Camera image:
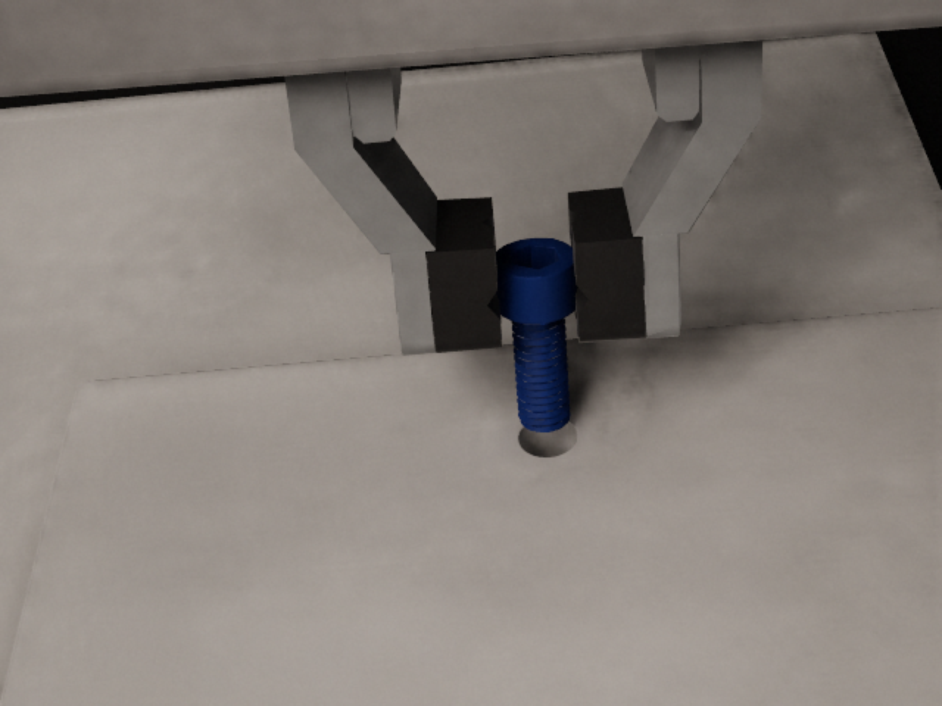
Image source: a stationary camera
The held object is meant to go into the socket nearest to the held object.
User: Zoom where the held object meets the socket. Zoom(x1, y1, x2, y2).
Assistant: zoom(380, 240, 700, 560)
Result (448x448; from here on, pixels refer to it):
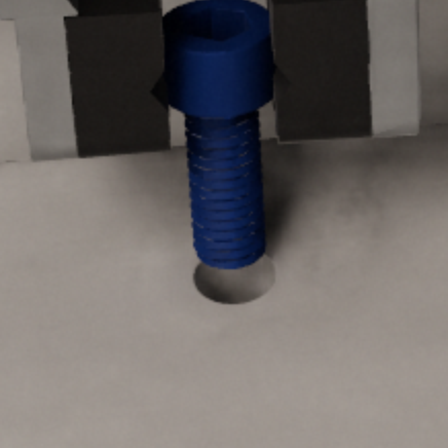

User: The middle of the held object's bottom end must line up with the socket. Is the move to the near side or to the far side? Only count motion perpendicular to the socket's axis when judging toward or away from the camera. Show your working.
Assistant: Leading end at (230, 248), socket at (234, 274)
Gap along the axis ≈ 1.5 mm
Pushed straight in, it lands at (230, 259)
Its miss has a component of 15.7 px to the far side
Scale that way ≈ 6.25 px/mm
Offset = 15.7 / 6.25 = 2.5 mm
So: Near side

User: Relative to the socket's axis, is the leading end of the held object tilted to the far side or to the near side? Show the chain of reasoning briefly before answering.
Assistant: If it were straight, the held object would be seen about 48° from end-on
It's seen about 57° from end-on
Its tail end leans 57 - 48 = 9° to the far side, so its leading end points to the near side
So: Near side
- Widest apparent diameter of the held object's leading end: 73 px
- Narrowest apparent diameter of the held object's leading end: 40 px
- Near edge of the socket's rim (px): (237, 302)
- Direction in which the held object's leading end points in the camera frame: [0.07, 0.85, 0.51]
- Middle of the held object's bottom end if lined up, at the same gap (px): (233, 264)
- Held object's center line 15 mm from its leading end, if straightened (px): (220, 143)
